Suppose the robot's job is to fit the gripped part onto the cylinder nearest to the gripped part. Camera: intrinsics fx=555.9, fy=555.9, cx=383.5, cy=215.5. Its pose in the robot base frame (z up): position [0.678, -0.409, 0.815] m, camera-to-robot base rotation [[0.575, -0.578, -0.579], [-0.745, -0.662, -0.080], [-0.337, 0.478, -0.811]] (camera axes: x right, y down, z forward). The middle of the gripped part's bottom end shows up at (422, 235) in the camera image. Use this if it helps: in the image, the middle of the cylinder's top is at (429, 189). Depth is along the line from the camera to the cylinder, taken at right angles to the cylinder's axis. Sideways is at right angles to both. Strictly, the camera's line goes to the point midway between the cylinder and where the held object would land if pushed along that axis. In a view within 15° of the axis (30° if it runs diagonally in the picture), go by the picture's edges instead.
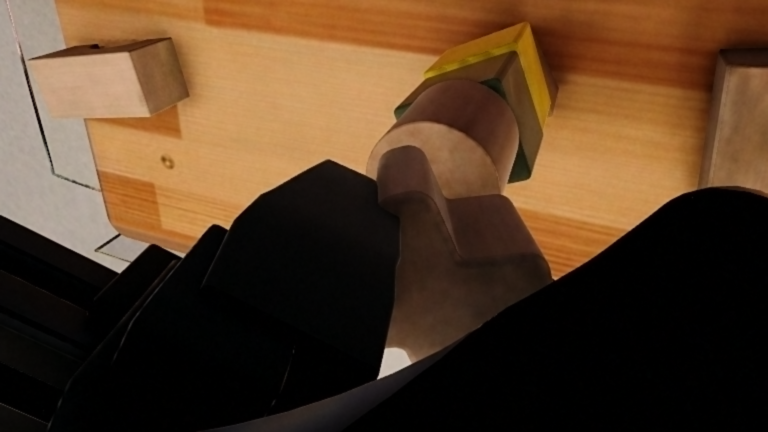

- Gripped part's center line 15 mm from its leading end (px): (427, 275)
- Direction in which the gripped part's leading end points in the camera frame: [0.02, -0.36, 0.93]
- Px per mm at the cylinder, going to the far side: 4.3
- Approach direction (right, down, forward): [0.34, -0.48, 0.81]
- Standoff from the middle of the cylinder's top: 0.0194 m
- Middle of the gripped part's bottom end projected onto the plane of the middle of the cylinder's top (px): (449, 185)
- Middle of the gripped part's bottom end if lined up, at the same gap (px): (399, 238)

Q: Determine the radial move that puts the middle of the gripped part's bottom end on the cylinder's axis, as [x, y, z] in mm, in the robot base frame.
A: [-3.6, 2.3, 0.0]

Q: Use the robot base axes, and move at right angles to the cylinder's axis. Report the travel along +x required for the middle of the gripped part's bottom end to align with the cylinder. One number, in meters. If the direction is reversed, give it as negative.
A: -0.0036

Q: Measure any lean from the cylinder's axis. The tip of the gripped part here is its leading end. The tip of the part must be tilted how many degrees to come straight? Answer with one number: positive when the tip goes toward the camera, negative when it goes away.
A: +16.7°

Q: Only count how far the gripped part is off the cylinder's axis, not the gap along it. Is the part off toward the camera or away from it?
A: toward

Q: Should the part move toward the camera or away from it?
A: away

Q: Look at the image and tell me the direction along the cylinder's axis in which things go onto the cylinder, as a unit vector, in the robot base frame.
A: [0.00, 0.00, -1.00]

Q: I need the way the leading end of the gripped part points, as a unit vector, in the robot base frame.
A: [-0.32, 0.15, -0.93]

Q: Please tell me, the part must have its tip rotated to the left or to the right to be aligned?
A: To the right.

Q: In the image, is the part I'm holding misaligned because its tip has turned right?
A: No
